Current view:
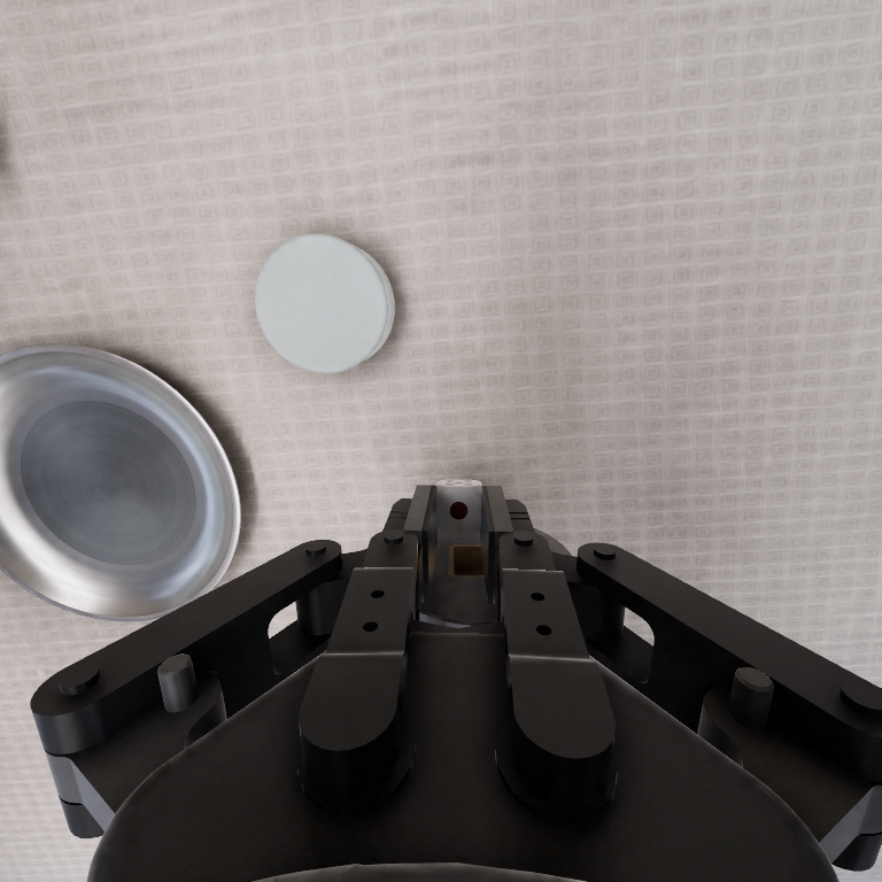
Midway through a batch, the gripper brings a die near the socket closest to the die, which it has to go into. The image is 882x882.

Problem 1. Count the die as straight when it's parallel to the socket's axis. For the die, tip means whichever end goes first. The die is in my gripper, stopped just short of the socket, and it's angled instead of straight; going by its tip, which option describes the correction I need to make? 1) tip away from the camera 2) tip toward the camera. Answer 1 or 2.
1
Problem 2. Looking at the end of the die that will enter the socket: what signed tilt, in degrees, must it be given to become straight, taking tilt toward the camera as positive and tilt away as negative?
-12.0°
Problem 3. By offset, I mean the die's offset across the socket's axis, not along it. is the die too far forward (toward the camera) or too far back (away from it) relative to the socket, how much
too far back, 8 mm
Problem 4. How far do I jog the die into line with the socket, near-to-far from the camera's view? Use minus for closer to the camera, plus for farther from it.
-8 mm
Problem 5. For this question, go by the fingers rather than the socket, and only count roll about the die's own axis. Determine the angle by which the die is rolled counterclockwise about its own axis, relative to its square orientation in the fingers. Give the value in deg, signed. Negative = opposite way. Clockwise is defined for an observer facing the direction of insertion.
-0.2
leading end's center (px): (459, 527)
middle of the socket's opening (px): (479, 560)
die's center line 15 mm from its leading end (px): (458, 486)
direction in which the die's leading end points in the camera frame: [0.01, 1.00, 0.08]
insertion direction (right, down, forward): [0.02, 0.96, 0.29]
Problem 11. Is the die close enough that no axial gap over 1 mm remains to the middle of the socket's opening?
no
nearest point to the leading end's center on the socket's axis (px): (479, 539)
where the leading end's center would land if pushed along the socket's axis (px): (459, 548)
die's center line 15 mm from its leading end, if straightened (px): (458, 489)
